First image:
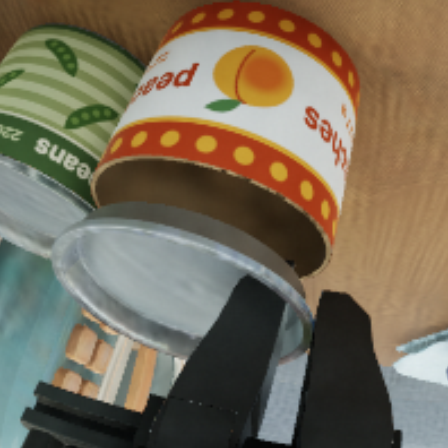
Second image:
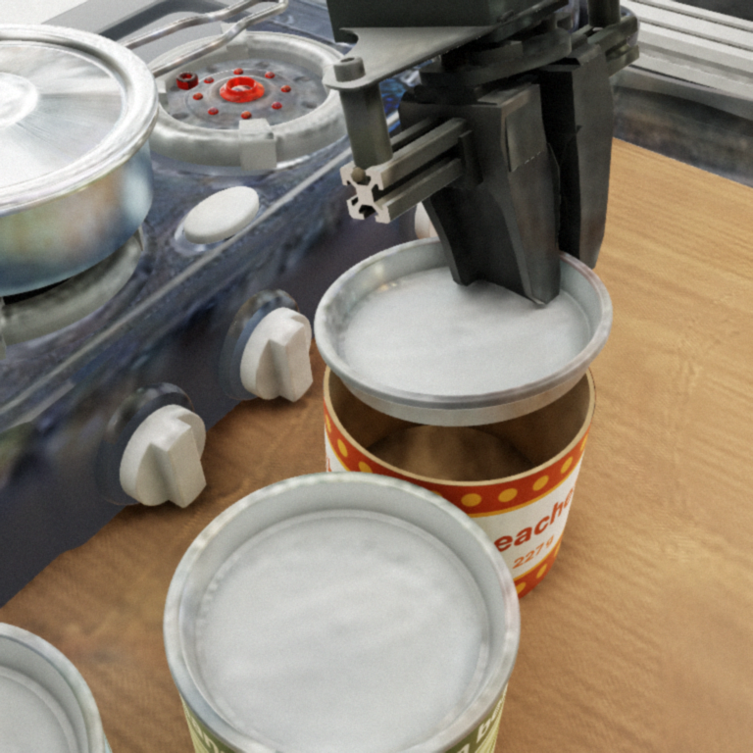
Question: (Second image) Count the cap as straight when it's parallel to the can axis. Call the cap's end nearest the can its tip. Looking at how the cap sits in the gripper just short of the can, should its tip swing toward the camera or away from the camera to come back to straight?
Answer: Its tip should swing 6.0° away from the camera.
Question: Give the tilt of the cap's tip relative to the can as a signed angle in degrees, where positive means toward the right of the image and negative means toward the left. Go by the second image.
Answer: +6.9°
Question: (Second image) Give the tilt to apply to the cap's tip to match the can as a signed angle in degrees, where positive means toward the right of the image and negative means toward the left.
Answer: -6.9°
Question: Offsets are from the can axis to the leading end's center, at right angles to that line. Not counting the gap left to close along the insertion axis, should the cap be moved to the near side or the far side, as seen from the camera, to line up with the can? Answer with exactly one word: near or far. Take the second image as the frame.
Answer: far
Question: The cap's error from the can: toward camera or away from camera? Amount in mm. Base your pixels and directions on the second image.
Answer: Toward camera, 1.1 mm.
